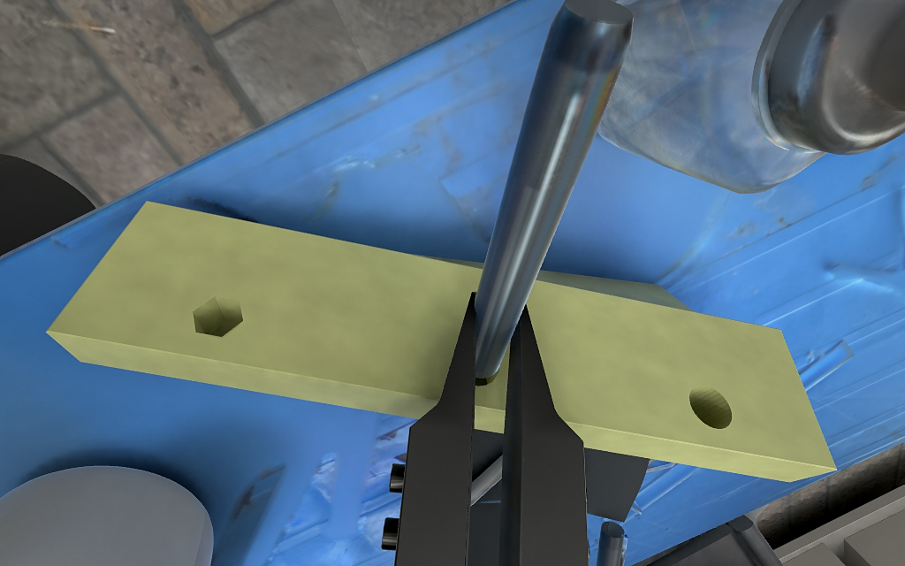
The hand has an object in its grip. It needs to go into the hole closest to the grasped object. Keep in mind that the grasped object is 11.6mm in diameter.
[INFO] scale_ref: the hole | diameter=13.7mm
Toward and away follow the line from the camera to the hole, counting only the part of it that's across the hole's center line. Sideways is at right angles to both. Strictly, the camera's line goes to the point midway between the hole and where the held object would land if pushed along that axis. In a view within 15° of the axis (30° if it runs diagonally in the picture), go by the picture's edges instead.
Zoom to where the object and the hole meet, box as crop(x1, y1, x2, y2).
crop(390, 230, 580, 420)
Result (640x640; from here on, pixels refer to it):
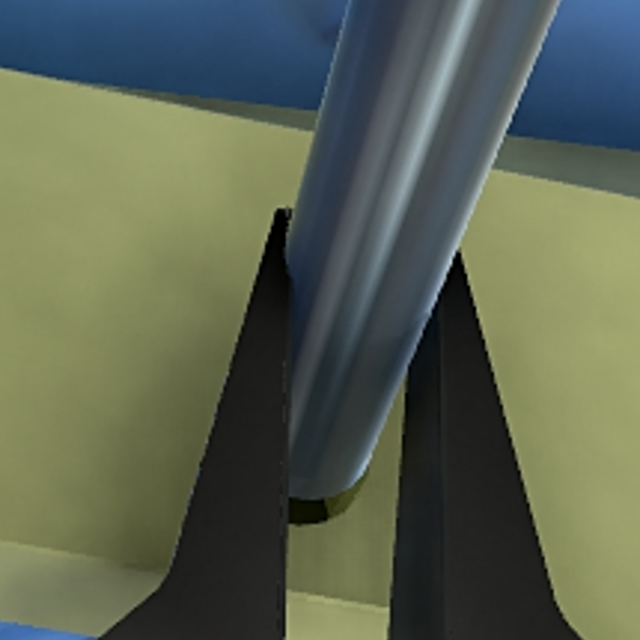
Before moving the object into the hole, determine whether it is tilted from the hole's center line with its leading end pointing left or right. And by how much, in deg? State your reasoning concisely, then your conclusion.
Leading end at (304, 436)
30 mm back along its center line: (374, 228)
If it were straight, that would be at (407, 248)
The difference has a component of 37.8 px left
At about 14.66 px/mm, that's 37.8 / 14.66 = 2.6 mm
Its rear end leans asin(2.6 / 30) = 5° that way, so its leading end points right
So: 5° right
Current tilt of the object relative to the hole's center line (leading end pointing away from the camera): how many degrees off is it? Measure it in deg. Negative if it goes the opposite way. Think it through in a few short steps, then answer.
If it were straight, the object would be seen about 29° from end-on
It's seen about 30° from end-on
Its rear end leans 30 - 29 = 1° away from the camera, so its leading end points towards the camera
So: -1
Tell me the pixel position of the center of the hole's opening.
(292, 450)
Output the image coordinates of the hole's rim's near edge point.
(258, 514)
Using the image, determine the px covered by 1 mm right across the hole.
11.6
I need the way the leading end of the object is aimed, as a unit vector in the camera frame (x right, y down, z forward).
[-0.11, 0.62, 0.78]
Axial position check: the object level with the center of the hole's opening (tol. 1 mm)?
no
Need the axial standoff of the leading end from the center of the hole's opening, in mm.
3.8
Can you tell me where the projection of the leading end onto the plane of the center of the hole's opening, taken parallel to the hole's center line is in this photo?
(294, 455)
